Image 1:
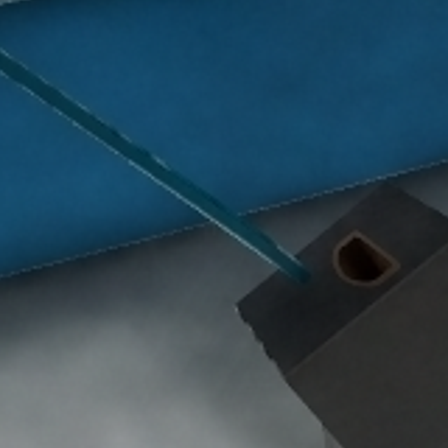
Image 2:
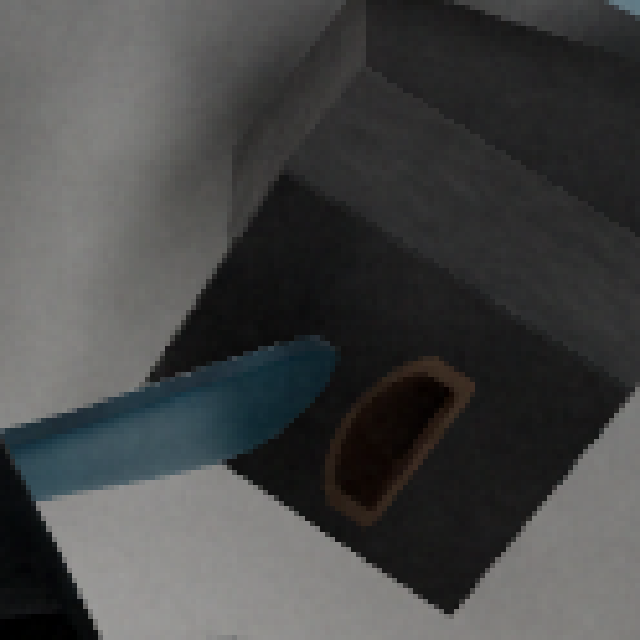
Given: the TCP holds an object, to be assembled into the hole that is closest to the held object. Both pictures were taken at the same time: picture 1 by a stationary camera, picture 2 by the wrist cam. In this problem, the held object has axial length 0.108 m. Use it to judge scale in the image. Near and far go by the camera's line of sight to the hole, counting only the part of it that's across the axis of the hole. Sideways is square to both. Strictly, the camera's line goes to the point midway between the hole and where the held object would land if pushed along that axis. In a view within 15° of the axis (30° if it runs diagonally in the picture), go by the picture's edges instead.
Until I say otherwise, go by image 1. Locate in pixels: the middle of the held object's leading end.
(307, 277)

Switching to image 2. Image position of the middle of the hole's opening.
(385, 435)

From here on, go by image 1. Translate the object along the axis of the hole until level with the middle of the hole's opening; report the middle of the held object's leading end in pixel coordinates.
(315, 288)

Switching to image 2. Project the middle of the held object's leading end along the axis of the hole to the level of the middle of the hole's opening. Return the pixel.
(322, 367)

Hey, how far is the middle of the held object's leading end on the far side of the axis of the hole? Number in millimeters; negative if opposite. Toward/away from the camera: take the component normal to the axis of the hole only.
-3

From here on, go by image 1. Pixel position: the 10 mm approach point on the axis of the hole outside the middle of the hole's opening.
(327, 217)

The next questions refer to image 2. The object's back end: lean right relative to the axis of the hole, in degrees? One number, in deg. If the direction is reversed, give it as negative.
-17

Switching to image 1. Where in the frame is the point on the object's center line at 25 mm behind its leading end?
(181, 196)

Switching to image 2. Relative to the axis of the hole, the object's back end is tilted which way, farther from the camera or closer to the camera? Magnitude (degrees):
11° closer

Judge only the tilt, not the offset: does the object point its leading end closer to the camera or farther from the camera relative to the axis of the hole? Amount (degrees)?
11° farther

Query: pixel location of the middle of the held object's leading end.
(314, 379)

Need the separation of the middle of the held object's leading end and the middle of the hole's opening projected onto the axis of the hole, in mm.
3

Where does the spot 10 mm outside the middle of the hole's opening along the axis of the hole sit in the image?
(358, 484)

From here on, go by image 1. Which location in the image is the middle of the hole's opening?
(359, 261)

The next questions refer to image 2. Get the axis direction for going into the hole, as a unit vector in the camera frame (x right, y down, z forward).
[0.45, -0.39, 0.81]

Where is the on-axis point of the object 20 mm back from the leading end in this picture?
(212, 403)
